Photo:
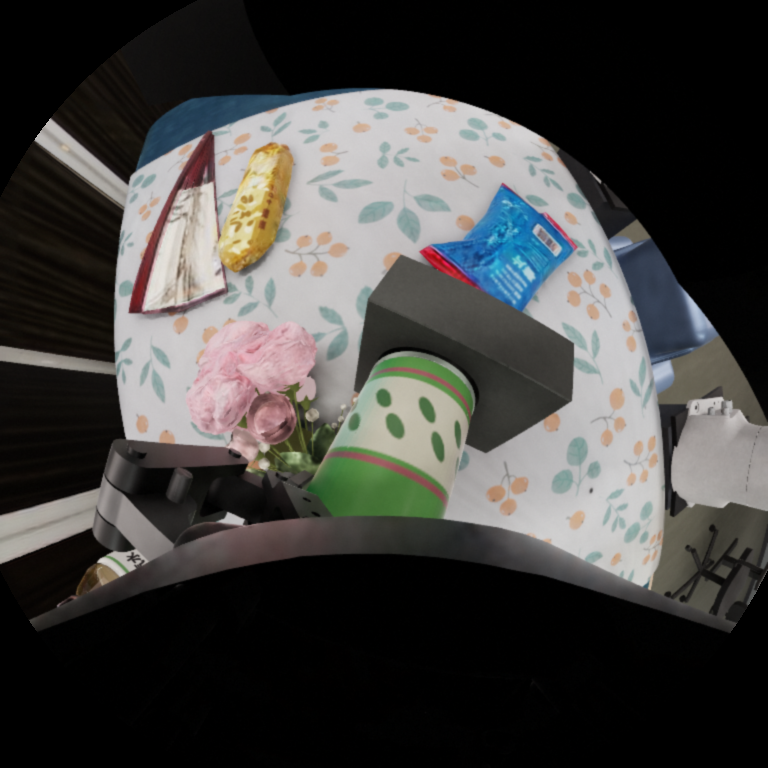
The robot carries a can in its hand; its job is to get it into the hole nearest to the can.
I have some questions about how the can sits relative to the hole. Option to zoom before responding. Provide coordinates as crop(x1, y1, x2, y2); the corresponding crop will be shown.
crop(300, 310, 600, 610)
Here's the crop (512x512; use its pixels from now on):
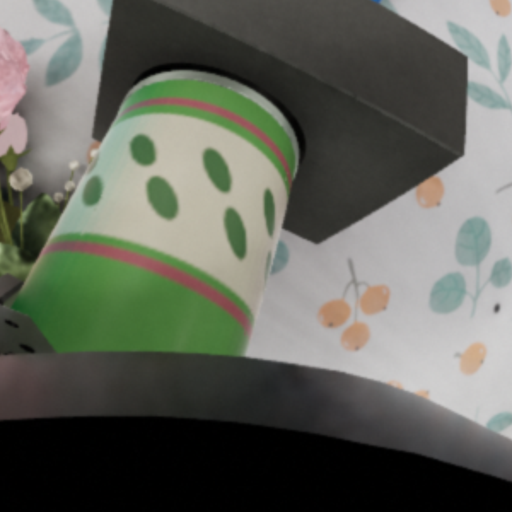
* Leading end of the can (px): [207, 142]
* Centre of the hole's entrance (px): [215, 128]
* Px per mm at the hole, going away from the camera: 1.4
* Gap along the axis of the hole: 10.3 mm
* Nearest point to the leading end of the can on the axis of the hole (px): [205, 150]
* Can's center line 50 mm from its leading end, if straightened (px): [150, 269]
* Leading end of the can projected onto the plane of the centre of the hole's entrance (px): [216, 120]
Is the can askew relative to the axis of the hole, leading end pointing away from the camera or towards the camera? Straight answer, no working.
Away
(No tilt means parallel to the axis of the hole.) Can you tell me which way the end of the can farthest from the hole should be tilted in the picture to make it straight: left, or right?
Left
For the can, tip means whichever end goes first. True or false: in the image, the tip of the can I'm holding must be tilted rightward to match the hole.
True
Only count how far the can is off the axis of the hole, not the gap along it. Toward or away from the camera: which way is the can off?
Toward the camera
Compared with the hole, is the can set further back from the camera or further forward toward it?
Further forward
